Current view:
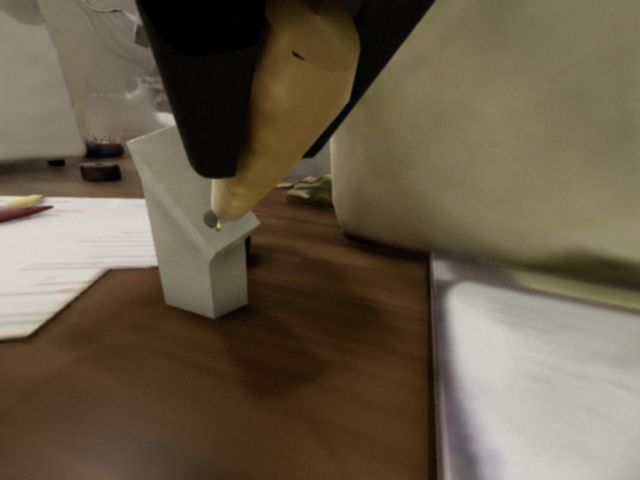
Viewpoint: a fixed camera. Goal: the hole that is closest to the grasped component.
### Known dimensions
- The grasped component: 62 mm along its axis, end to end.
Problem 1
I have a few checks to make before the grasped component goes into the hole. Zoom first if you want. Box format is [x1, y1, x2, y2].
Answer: [150, 180, 260, 290]
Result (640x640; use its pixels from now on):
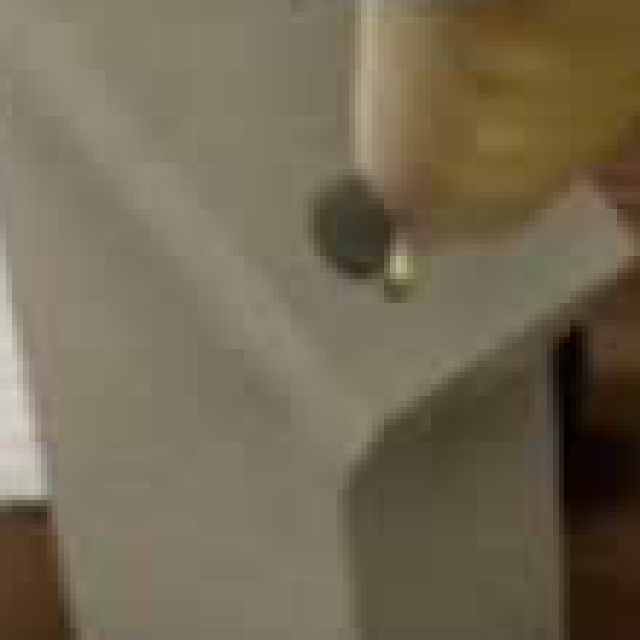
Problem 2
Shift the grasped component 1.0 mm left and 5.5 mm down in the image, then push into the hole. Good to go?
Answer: No. That move goes the wrong way. Shift the grasped component 1.0 mm left and 5.5 mm up in the image. Then guide it straight in.
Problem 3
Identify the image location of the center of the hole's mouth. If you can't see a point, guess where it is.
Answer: (366, 226)
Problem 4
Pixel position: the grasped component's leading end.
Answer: (395, 291)
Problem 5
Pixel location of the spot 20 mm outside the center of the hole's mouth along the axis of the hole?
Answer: (408, 96)
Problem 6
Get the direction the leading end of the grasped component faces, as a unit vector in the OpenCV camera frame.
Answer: [-0.45, 0.18, 0.88]
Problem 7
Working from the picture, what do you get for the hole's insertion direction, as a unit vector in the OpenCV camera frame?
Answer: [-0.45, 0.19, 0.87]
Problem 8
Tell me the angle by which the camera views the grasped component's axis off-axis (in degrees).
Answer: 13°
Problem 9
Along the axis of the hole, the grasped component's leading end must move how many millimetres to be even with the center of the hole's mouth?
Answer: 8.8 mm
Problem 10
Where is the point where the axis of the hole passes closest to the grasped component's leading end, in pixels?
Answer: (382, 177)
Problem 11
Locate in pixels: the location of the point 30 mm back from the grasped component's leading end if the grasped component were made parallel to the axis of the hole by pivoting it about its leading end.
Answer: (500, 58)
